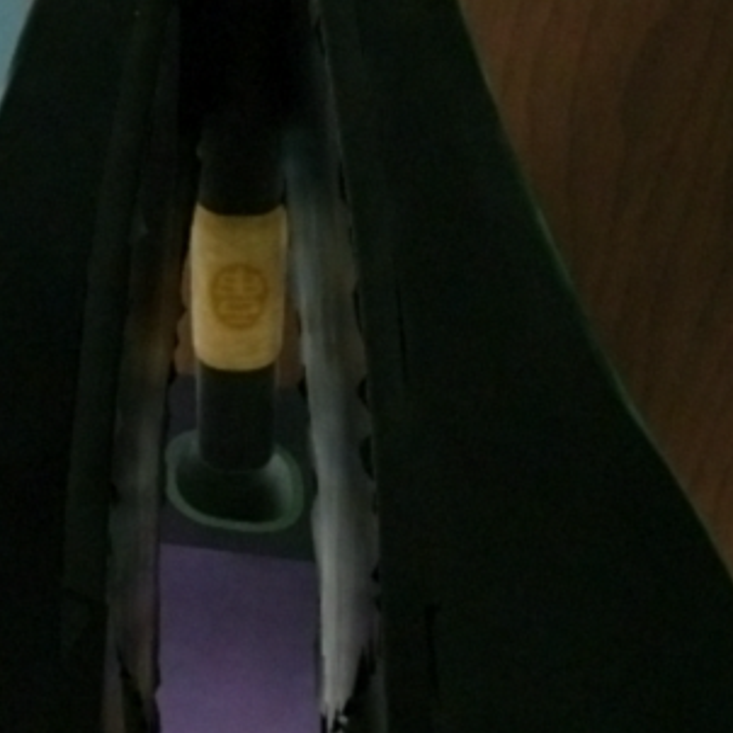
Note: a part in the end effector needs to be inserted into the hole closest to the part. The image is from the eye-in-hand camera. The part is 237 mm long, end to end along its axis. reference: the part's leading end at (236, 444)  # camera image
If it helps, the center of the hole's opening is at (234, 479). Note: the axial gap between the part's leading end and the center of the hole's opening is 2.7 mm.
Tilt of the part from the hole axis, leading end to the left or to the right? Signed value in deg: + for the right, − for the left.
8
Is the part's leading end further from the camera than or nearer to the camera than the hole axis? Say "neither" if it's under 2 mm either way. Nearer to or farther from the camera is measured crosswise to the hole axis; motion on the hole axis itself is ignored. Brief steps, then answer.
Leading end at (236, 444), hole at (234, 479)
Gap along the axis ≈ 2.7 mm
Pushed straight in, it lands at (229, 466)
Its miss has a component of 11.0 px further from the camera
Scale that way ≈ 7.54 px/mm
Offset = 11.0 / 7.54 = 1.5 mm
=> neither
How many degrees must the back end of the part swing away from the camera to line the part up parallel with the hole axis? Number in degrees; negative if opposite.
19
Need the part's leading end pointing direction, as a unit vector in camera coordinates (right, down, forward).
[-0.05, 0.52, 0.85]
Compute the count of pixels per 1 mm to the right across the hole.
11.3
